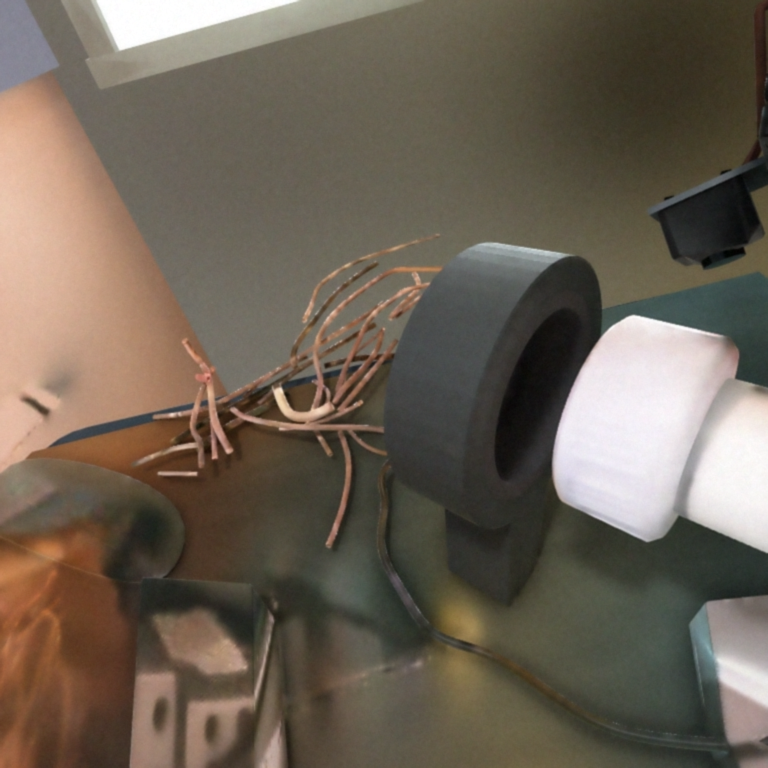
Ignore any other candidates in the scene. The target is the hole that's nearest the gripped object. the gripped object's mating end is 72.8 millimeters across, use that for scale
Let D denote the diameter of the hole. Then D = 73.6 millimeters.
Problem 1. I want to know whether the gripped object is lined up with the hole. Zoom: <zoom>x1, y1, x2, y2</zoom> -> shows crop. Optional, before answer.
<zoom>308, 160, 768, 620</zoom>
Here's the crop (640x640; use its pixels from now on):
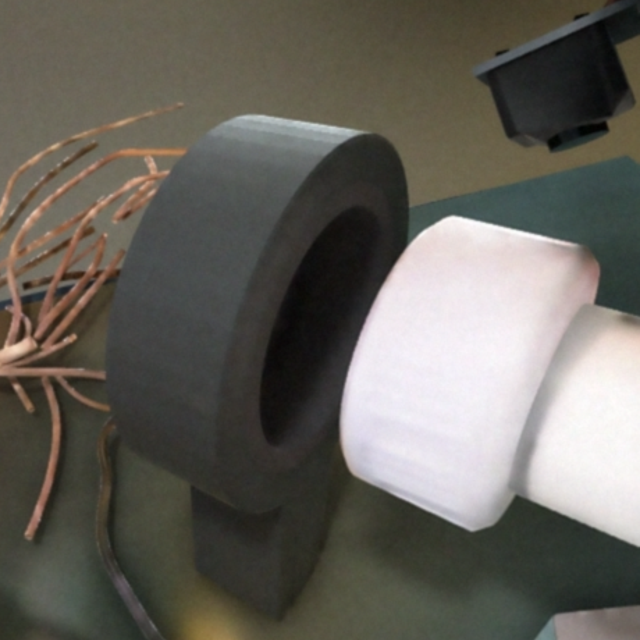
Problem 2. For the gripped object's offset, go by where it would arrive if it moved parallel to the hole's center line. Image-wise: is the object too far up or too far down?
Too far up
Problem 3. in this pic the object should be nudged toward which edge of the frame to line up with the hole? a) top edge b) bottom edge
b
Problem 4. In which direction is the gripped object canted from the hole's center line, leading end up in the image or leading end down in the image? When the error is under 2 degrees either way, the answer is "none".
none
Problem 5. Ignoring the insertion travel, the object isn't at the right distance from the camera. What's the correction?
Move it farther from the camera.
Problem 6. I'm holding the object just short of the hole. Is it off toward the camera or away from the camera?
It's off toward the camera.
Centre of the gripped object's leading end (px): [400, 347]
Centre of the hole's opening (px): [327, 332]
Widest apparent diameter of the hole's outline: 259 px
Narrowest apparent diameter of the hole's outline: 93 px
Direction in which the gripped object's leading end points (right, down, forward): [-0.73, -0.31, 0.60]
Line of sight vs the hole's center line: 70 degrees
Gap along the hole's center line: 21.1 mm
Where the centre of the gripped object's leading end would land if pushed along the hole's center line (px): [327, 323]
